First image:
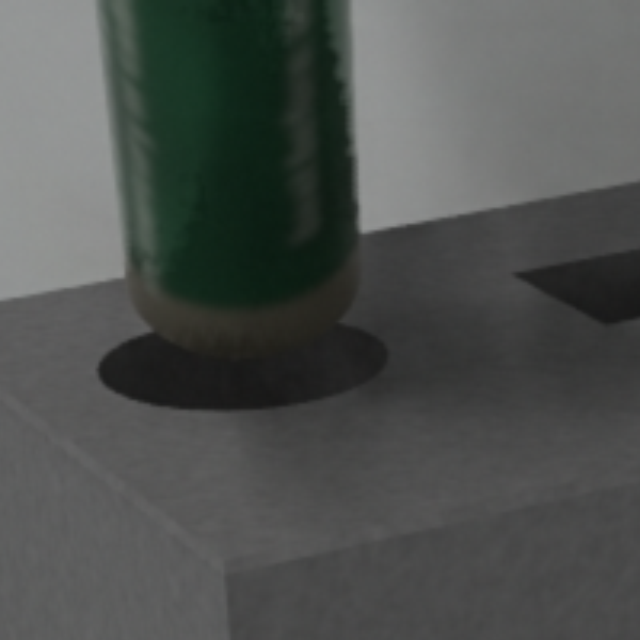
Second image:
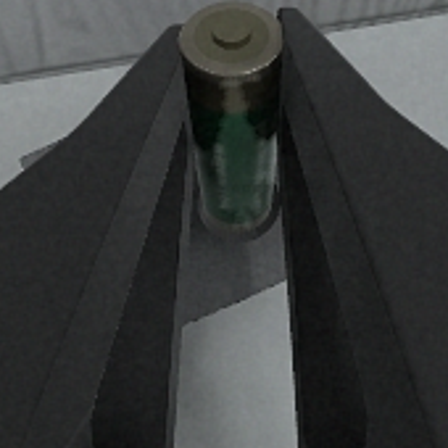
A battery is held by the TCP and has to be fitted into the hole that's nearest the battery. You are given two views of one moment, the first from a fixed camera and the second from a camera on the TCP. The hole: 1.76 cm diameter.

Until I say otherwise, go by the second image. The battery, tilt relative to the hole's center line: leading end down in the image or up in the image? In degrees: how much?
28.3 degrees down
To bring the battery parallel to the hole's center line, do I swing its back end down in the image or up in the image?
Down
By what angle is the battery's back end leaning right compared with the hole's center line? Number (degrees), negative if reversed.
-0.9
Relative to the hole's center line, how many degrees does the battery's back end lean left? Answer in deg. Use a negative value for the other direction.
+0.9
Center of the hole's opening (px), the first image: (243, 361)
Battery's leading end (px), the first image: (244, 282)
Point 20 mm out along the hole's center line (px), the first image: (220, 31)
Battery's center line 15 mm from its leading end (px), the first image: (230, 93)
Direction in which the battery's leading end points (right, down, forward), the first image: [-0.01, 0.56, 0.83]
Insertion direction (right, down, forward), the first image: [0.03, 0.88, 0.47]
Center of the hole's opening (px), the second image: (238, 202)
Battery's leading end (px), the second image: (237, 202)
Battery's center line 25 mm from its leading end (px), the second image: (235, 136)
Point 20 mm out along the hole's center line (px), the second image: (239, 206)
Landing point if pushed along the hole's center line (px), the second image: (237, 202)
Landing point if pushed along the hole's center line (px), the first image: (249, 362)
